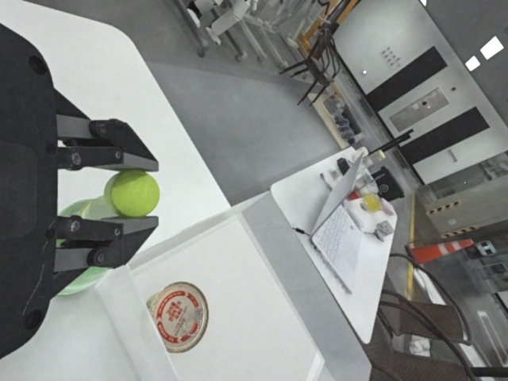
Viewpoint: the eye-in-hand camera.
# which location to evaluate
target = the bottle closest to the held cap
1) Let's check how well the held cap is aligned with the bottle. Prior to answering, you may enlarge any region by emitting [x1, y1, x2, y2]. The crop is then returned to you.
[60, 130, 180, 250]
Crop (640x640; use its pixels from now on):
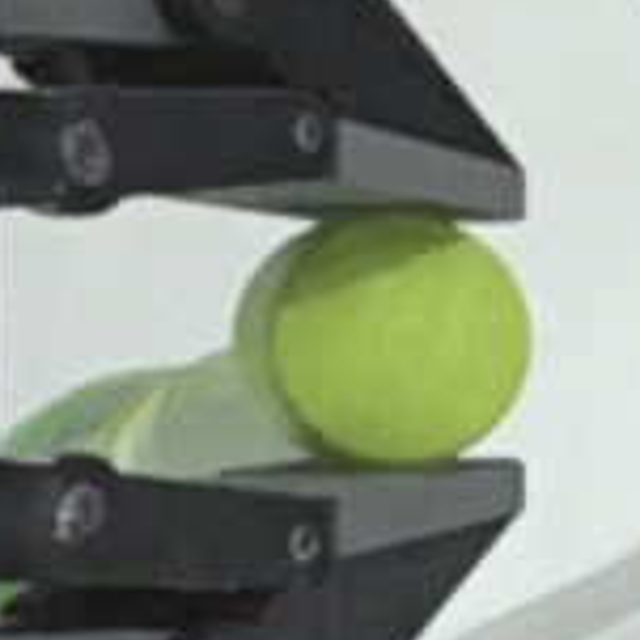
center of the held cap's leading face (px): (372, 340)
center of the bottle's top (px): (270, 432)
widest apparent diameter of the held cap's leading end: 265 px
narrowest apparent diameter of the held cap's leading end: 249 px
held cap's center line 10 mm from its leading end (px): (405, 340)
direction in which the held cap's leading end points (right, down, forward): [-0.74, 0.01, 0.68]
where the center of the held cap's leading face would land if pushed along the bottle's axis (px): (300, 429)
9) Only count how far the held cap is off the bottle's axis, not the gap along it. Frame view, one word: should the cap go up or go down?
down
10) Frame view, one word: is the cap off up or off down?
up
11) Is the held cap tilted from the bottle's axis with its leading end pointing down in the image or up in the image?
up
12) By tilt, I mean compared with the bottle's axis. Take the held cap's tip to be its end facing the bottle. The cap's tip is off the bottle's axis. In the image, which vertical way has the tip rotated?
Up
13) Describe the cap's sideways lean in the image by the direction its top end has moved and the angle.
Right, 11°
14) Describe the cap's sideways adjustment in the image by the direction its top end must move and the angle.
Left, 11°
